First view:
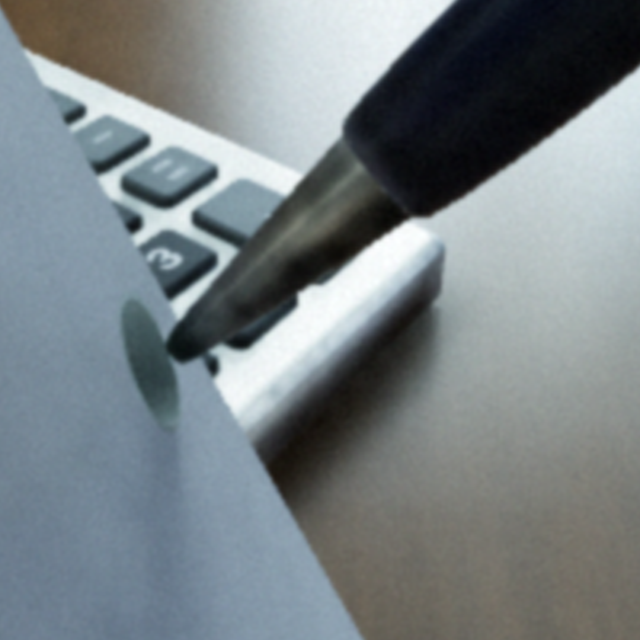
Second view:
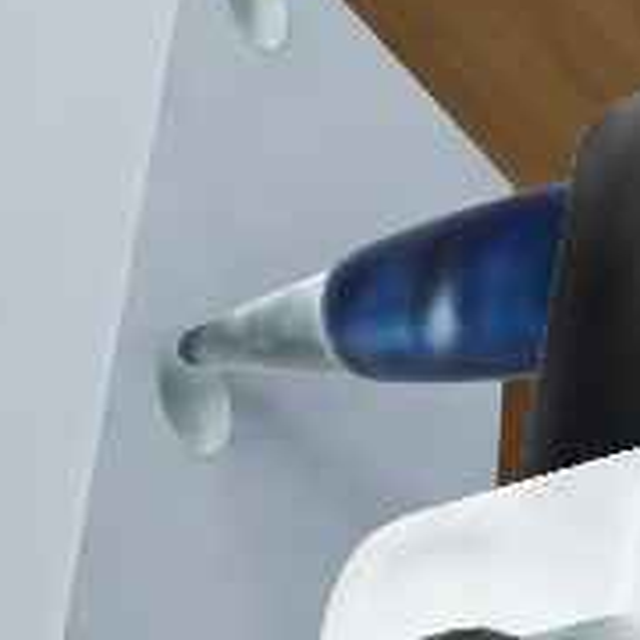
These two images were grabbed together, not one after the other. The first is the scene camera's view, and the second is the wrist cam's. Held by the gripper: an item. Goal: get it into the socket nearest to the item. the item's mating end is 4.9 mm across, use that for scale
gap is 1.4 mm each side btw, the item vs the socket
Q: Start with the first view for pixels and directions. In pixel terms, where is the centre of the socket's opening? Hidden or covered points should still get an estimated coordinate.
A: (151, 361)
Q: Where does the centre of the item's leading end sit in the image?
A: (170, 355)
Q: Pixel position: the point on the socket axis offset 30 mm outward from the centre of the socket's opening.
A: (632, 178)
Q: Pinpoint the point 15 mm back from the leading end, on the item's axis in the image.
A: (355, 195)
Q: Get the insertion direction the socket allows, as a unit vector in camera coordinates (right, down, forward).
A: [-0.93, 0.36, 0.09]
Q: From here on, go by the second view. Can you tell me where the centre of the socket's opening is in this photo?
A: (195, 393)
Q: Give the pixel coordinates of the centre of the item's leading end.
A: (183, 350)
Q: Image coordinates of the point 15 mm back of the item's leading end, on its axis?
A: (343, 322)
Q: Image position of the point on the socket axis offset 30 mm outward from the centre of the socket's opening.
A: (607, 250)
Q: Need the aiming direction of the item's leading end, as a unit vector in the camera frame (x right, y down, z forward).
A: [-0.78, 0.21, 0.60]
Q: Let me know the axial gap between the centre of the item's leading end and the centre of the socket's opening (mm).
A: 0
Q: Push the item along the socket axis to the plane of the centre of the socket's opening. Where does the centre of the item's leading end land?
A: (178, 352)
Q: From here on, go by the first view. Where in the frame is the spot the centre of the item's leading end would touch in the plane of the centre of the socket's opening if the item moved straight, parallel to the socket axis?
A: (165, 358)
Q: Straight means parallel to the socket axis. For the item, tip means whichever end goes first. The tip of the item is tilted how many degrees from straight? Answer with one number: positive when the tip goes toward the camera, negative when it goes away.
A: -2°
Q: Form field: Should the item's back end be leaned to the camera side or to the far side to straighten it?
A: The back end should be leaned 2° to the far side.
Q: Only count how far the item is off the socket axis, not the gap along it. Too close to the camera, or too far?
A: Too far.
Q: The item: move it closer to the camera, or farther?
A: Closer
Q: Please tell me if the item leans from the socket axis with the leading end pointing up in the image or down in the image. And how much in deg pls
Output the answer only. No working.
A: 20° down
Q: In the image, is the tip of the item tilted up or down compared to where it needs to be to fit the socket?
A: down
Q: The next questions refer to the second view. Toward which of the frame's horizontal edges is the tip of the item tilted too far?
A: Toward the top edge
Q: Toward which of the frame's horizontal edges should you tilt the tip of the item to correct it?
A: Toward the bottom edge
